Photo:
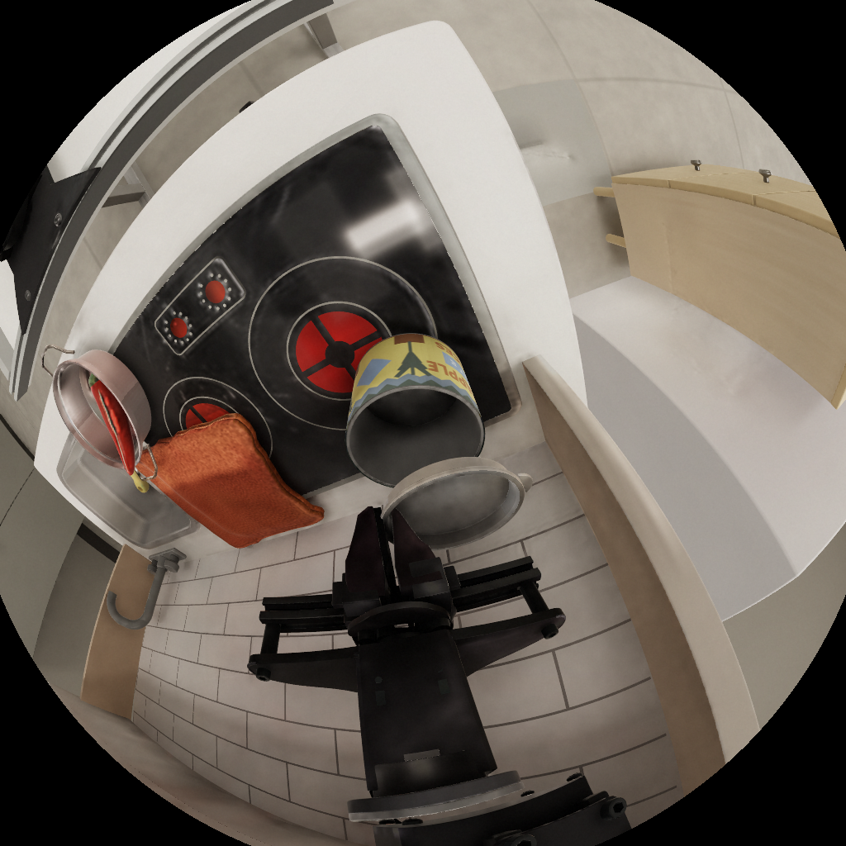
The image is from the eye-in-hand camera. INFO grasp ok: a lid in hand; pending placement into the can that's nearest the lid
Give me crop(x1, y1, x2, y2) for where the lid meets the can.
crop(270, 260, 600, 590)
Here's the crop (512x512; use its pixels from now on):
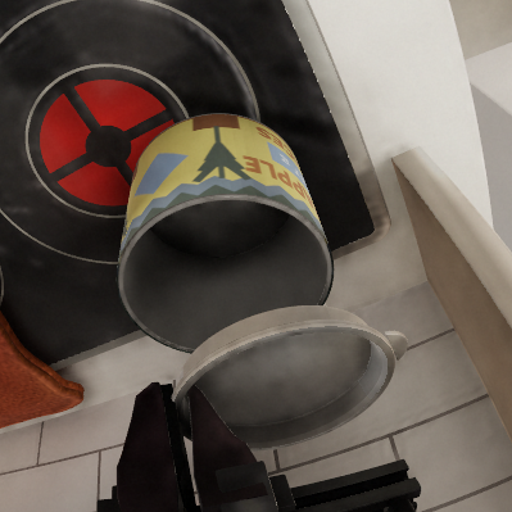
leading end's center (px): (278, 372)
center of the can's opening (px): (226, 286)
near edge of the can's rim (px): (211, 201)
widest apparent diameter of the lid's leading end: 200 px
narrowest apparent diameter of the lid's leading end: 107 px
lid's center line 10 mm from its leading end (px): (287, 401)
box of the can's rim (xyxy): [124, 200, 326, 352]
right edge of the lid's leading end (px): (372, 348)
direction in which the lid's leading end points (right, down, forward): [-0.19, -0.66, 0.73]
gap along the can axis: 18.1 mm
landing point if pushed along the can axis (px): (270, 326)
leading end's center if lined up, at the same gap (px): (231, 334)
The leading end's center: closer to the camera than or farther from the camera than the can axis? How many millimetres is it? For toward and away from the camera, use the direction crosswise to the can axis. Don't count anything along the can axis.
farther, 19.7 mm
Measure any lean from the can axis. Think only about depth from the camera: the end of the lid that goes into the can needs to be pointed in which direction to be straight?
Away from the camera
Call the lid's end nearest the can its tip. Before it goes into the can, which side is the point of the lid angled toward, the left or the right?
It's angled toward the left.
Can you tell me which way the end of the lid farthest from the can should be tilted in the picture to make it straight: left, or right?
Left
